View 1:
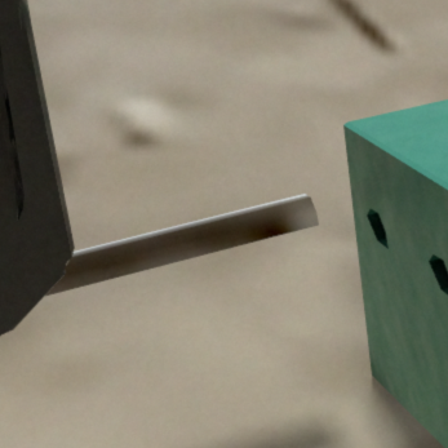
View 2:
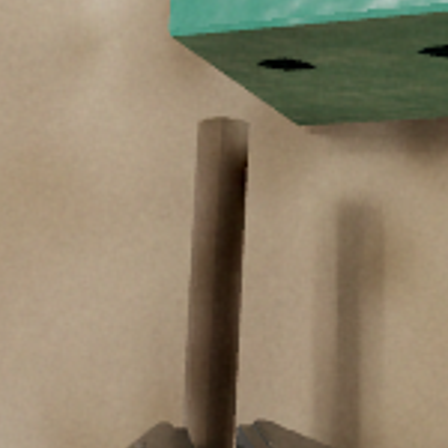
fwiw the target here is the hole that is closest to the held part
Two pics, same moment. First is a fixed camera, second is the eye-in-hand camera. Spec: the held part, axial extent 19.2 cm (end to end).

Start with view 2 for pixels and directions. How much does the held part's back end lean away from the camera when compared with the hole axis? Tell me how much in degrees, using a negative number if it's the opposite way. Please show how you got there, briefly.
If it were straight, the held part would be seen about 75° from end-on
It's seen about 76° from end-on
Its back end leans 76 - 75 = 1° away from the camera, so its leading end points towards the camera
Answer: 1

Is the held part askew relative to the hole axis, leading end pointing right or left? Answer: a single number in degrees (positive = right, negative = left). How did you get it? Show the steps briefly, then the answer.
Leading end at [225, 120]
20 mm back along its center line: [213, 337]
If it were straight, that would be at [214, 337]
The difference has a component of 0.5 px left
At about 11.1 px/mm, that's 0.5 / 11.1 = 0.0 mm
Its back end leans asin(0.0 / 20) = 0° that way
Answer: 0

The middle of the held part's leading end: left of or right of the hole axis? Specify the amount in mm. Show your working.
Leading end at [225, 120], hole at [283, 64]
Gap along the axis ≈ 5.5 mm
Pushed straight in, it lands at [228, 62]
Its miss has a component of 54.8 px left
Scale that way ≈ 10.85 px/mm
Offset = 54.8 / 10.85 = 5.1 mm
Answer: left, 5.1 mm
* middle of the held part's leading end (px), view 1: [311, 209]
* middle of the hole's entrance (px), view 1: [376, 225]
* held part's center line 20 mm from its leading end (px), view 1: [134, 253]
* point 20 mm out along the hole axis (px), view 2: [273, 279]
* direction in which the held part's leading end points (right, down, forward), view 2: [0.05, -0.99, 0.10]
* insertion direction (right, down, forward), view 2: [0.05, -0.99, 0.11]
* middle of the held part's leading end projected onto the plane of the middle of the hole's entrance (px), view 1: [357, 197]

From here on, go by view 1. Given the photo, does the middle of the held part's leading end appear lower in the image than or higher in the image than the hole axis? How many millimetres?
higher, 3.4 mm

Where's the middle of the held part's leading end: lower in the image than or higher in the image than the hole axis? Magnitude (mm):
higher, 3.4 mm

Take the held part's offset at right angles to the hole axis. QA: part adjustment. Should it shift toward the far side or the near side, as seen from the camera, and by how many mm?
Near side, 3.7 mm

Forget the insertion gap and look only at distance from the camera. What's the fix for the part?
Move it toward the camera.
